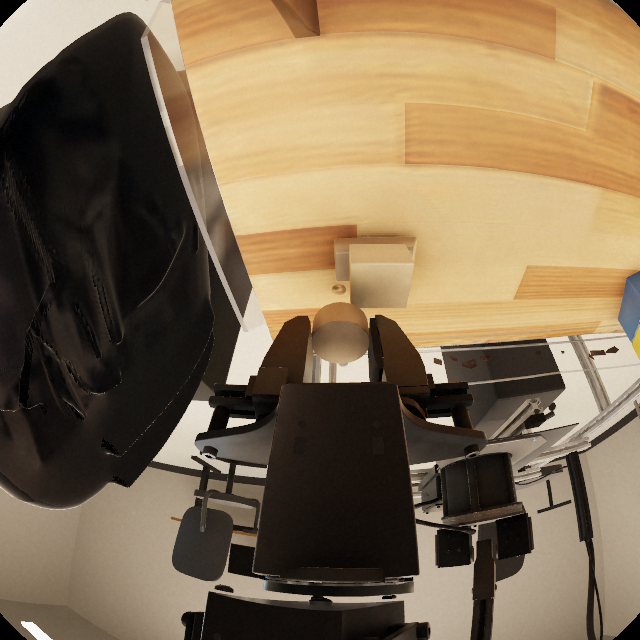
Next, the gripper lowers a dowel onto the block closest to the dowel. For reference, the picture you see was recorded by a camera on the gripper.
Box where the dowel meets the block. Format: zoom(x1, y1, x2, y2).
zoom(240, 180, 470, 410)
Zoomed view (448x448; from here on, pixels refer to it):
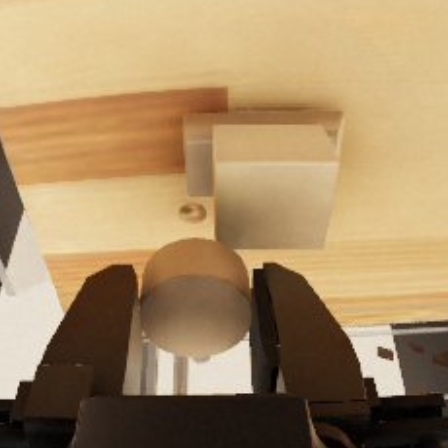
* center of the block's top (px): (274, 210)
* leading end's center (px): (195, 280)
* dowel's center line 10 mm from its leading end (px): (195, 306)
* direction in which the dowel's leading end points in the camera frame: [0.05, -0.62, 0.78]
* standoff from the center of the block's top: 9 mm
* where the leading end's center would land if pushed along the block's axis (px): (195, 253)
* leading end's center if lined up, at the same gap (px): (278, 236)

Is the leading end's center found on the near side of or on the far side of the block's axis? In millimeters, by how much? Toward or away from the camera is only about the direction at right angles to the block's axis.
far side, 14 mm

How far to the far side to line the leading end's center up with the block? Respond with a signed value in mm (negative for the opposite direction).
-14

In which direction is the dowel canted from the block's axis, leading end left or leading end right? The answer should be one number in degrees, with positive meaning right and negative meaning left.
-1

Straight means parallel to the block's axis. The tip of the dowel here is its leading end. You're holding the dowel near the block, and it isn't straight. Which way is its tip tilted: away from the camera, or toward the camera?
away

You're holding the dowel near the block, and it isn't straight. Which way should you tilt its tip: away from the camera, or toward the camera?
toward
